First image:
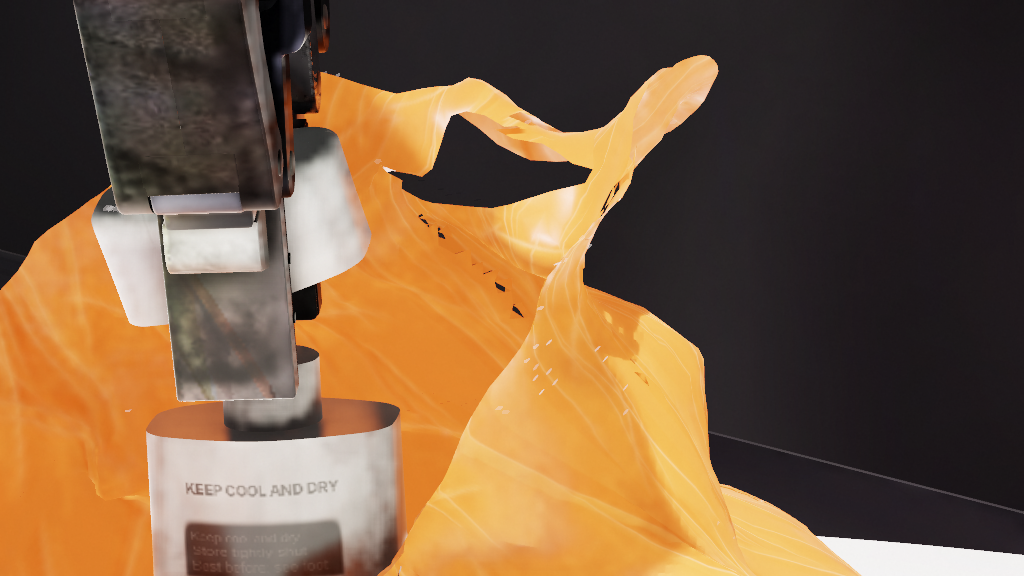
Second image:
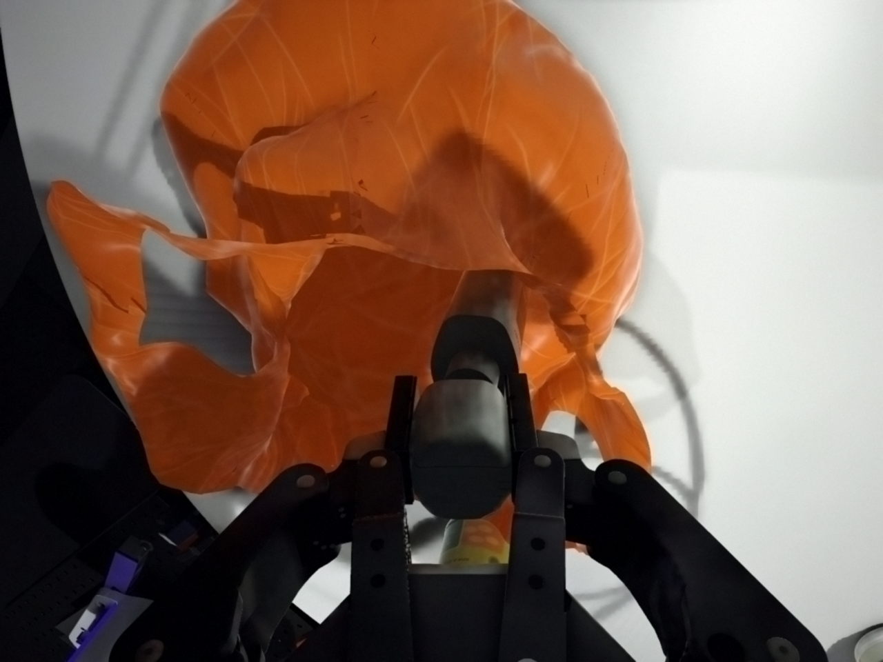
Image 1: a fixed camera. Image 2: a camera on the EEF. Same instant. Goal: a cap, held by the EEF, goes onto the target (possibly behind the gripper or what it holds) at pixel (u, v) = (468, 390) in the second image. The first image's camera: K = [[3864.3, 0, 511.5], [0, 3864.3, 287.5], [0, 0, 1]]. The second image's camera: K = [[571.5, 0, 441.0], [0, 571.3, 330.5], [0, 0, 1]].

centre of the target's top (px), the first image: (270, 356)
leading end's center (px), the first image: (250, 277)
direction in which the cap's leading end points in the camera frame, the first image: [0.30, 0.89, 0.35]
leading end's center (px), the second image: (462, 424)
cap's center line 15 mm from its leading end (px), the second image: (462, 466)
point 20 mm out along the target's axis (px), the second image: (458, 429)
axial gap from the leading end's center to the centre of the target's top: 0.0146 m
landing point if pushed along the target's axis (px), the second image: (469, 396)
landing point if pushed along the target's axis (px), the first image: (255, 356)

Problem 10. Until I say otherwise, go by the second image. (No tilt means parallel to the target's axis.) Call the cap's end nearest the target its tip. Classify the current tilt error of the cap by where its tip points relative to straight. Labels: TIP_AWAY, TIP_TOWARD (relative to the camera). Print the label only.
TIP_TOWARD

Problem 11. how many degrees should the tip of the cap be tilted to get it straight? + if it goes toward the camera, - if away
-12°

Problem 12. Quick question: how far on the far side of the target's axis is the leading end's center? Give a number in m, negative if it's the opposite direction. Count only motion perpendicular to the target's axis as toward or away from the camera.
0.0025

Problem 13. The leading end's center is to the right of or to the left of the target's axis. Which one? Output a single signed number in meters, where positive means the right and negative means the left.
0.0008

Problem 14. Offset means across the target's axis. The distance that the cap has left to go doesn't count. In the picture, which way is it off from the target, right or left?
right

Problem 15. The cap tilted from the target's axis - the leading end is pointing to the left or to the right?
left

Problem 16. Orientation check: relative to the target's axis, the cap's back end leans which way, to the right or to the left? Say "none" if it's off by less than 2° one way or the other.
right

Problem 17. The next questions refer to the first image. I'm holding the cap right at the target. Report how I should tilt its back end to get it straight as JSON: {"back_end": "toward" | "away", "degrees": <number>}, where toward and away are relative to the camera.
{"back_end": "away", "degrees": 7}

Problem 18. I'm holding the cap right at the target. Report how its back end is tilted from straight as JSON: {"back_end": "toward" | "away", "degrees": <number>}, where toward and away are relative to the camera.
{"back_end": "toward", "degrees": 7}
